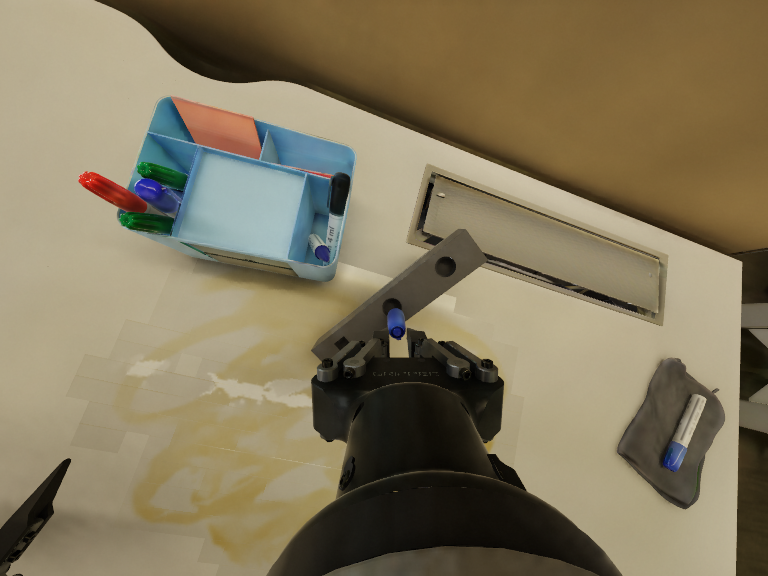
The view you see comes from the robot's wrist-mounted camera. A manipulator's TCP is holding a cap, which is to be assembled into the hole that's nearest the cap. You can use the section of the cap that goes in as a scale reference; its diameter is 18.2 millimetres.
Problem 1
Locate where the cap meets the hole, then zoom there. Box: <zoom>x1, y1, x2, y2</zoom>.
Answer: <zoom>360, 270, 460, 370</zoom>
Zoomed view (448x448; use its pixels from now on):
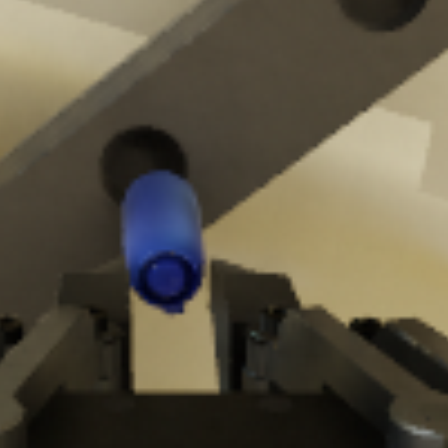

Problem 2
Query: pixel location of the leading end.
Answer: (160, 205)

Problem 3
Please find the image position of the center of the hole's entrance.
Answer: (142, 169)

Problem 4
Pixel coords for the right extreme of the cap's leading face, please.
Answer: (197, 204)

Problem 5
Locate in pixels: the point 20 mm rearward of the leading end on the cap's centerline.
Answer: (163, 237)

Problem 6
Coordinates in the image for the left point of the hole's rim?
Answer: (98, 170)

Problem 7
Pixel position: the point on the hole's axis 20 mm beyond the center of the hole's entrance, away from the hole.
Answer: (143, 198)

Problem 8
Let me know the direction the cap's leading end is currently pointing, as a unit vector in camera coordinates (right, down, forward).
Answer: [0.01, -0.24, 0.97]

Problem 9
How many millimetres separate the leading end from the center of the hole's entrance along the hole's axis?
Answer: Hard to tell from this far: roughly 0 to 23 mm. A closer look would settle it.

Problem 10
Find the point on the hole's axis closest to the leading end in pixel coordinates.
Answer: (142, 172)

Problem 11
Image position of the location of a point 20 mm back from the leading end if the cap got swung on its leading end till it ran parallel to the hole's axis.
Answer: (161, 237)

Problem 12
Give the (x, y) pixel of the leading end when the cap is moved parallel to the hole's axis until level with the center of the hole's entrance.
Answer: (160, 202)

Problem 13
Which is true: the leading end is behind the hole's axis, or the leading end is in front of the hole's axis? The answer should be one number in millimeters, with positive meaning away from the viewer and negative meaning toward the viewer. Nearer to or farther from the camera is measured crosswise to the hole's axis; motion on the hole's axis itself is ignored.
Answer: 8.6

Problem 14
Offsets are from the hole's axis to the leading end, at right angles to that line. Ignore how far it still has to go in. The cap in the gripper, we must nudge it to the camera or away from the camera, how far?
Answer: To the camera, 8.6 mm.

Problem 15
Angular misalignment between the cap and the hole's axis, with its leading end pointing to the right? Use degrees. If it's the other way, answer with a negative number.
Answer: -1

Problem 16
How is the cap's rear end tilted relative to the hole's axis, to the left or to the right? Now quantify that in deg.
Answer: 1 deg right
